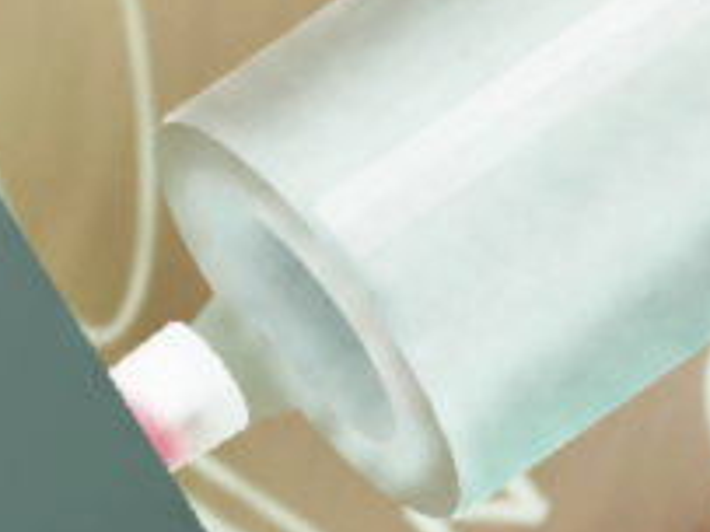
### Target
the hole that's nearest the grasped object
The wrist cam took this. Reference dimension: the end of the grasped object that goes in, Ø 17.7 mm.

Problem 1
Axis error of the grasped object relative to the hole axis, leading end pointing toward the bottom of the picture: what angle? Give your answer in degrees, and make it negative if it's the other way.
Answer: 0
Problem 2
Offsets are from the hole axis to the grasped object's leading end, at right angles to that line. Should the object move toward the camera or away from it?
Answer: toward
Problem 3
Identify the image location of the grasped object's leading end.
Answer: (207, 375)
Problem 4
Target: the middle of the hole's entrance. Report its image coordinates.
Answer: (299, 321)
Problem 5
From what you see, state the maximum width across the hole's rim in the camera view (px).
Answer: 299 px
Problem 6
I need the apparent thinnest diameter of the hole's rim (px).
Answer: 75 px
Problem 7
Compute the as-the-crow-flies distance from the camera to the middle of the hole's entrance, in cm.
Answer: 14.4 cm
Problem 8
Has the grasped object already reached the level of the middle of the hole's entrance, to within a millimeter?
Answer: no
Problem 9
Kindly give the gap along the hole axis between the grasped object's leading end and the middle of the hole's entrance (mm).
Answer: 6 mm
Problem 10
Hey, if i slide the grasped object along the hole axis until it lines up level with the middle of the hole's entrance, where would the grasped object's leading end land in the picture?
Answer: (281, 324)
